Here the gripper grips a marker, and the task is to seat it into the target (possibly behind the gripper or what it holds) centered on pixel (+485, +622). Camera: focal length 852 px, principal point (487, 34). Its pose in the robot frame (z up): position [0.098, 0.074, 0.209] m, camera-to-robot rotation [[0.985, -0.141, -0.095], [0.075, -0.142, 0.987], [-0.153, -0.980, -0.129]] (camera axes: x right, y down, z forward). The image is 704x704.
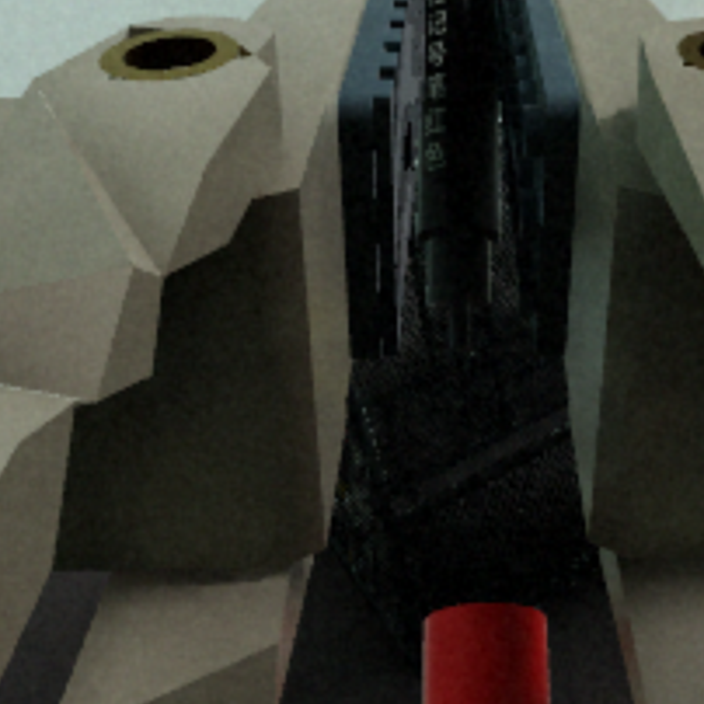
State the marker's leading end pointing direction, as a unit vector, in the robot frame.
[-0.07, -0.57, -0.82]
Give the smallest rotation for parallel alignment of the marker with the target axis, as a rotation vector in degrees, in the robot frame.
[-22, -2, 3]
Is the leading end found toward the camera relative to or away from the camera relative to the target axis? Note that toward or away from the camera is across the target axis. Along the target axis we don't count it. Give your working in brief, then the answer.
Leading end at (458, 352), target at (485, 622)
Gap along the axis ≈ 23.7 mm
Pushed straight in, it lands at (457, 630)
Its miss has a component of 7.3 px away from the camera
Scale that way ≈ 3.81 px/mm
Offset = 7.3 / 3.81 = 1.9 mm
=> Away
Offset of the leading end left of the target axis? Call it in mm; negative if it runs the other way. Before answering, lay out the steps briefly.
Leading end at (458, 352), target at (485, 622)
Gap along the axis ≈ 23.7 mm
Pushed straight in, it lands at (457, 630)
Its miss has a component of 27.7 px left
Scale that way ≈ 12.67 px/mm
Offset = 27.7 / 12.67 = 2.2 mm
=> 2.2
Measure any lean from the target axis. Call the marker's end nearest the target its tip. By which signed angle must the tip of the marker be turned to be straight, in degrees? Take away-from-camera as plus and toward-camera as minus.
-22°
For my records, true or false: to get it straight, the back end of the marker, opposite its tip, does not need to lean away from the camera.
False
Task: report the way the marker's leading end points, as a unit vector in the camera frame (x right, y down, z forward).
[0.02, 0.89, -0.46]
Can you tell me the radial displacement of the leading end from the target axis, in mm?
2.9 mm
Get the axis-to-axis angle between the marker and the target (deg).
22°
